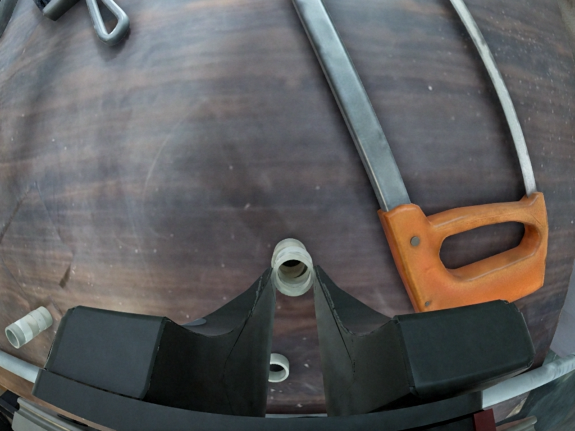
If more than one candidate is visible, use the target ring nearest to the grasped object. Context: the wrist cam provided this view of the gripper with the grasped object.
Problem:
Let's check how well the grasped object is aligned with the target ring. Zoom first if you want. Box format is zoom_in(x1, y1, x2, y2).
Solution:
zoom_in(240, 220, 340, 320)
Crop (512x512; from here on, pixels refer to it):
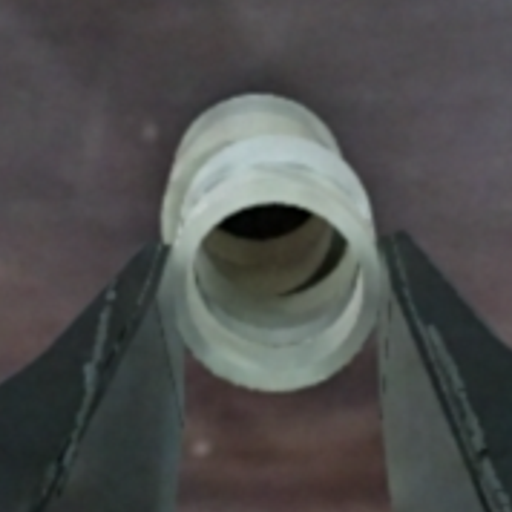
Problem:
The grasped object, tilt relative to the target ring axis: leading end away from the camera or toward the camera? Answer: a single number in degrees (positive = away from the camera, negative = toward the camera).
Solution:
9.0
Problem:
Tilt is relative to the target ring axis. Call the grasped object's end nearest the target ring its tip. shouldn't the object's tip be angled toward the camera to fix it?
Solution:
yes
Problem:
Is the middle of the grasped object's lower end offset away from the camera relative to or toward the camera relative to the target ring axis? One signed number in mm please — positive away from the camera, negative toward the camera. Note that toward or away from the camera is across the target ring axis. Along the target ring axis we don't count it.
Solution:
0.5
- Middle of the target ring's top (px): x=275, y=255
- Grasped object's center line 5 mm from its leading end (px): x=275, y=277
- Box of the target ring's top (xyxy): [176, 159, 376, 346]
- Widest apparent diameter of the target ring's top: 201 px
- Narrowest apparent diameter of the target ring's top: 186 px
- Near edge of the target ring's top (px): x=275, y=158
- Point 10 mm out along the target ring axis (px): x=275, y=290
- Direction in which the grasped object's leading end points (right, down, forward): [0.04, -0.02, 1.00]
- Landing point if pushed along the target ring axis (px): x=276, y=259
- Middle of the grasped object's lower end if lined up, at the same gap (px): x=275, y=262
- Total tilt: 9.1°
